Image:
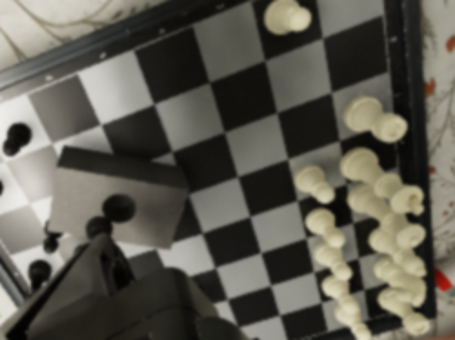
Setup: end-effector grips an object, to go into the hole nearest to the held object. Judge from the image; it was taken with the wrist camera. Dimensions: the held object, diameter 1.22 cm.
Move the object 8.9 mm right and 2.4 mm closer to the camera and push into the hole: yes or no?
Yes. It's already straight, so go ahead.
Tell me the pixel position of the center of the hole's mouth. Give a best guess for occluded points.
(119,208)
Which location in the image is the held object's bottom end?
(99,226)
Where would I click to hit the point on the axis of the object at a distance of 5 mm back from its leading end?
(99,233)
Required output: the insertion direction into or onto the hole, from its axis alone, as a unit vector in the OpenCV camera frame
[-0.02, -0.44, 0.90]
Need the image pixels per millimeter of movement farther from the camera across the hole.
1.8
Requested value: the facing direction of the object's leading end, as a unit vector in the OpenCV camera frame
[-0.02, -0.43, 0.90]
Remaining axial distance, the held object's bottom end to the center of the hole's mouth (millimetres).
12.3 mm
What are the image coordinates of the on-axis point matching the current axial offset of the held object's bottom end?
(119,222)
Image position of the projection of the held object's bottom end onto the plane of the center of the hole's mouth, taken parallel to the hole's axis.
(100,212)
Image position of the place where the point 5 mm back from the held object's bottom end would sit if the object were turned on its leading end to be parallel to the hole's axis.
(99,233)
